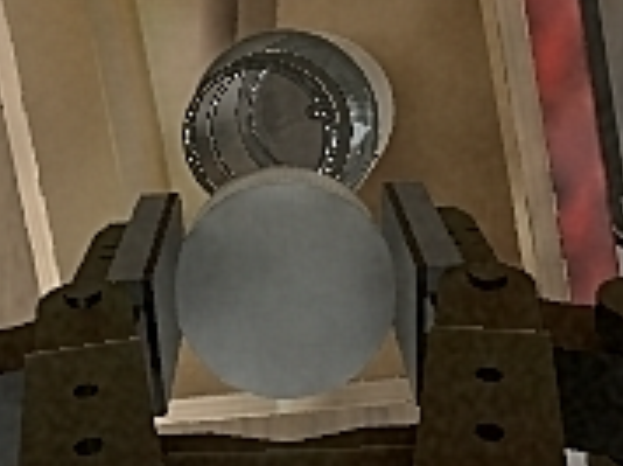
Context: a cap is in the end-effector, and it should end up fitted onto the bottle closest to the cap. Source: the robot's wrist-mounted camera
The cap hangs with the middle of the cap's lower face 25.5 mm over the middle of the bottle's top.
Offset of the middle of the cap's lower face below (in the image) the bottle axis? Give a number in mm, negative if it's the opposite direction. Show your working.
Leading end at (283, 265), bottle at (255, 138)
Gap along the axis ≈ 25.5 mm
Pushed straight on, it lands at (306, 236)
Its miss has a component of 95.9 px toward the bottom of the picture
Scale that way ≈ 4.73 px/mm
Offset = 95.9 / 4.73 = 20.3 mm
=> 20.3
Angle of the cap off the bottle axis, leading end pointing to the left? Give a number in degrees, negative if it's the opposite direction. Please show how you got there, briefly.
Leading end at (283, 265)
10 mm back along its center line: (284, 279)
If it were straight, that would be at (272, 279)
The difference has a component of 11.4 px to the right
At about 5.75 px/mm, that's 11.4 / 5.75 = 2.0 mm
Its back end leans asin(2.0 / 10) = 12° that way, so its leading end points to the left
=> 12
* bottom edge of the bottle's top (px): (254, 216)
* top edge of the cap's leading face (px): (284, 165)
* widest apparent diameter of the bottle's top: 156 px
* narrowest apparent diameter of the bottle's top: 150 px
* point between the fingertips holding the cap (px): (282, 252)
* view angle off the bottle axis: 14°
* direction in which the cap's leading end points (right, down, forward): [0.04, -0.12, 0.99]
